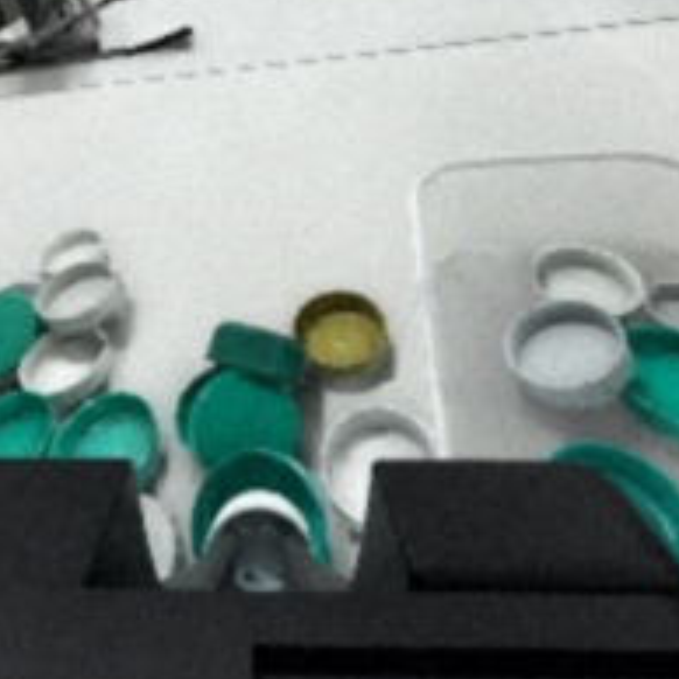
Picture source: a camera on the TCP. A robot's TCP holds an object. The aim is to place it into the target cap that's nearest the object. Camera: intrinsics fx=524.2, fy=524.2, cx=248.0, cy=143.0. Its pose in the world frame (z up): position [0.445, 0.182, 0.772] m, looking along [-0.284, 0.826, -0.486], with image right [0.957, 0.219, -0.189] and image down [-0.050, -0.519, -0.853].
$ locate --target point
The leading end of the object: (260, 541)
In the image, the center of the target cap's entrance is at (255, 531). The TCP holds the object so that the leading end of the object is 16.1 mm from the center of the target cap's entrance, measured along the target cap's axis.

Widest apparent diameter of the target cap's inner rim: 165 px
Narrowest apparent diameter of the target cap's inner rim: 127 px
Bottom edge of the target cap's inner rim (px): (255, 618)
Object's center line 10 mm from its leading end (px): (259, 567)
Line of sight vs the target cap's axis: 20.6°
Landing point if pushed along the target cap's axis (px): (274, 524)
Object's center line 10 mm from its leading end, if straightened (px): (249, 553)
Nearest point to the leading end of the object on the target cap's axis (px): (238, 548)
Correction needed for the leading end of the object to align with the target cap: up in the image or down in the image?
Down
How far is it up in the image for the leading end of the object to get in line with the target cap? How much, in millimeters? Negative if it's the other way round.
-2.0
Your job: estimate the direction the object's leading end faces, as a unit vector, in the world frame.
[-0.24, 0.77, -0.59]
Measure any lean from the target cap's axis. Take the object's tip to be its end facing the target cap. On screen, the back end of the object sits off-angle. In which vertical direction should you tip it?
Up
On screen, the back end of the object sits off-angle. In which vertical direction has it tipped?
Down
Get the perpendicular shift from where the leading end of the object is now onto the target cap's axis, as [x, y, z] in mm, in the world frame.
[-5.7, -1.9, -1.4]
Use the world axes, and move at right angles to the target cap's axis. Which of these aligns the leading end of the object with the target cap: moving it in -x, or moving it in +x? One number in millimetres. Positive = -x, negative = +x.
5.7
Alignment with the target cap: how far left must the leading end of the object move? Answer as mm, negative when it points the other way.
5.9
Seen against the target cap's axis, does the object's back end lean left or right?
Right
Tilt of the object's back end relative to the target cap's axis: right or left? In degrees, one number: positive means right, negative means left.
12.9
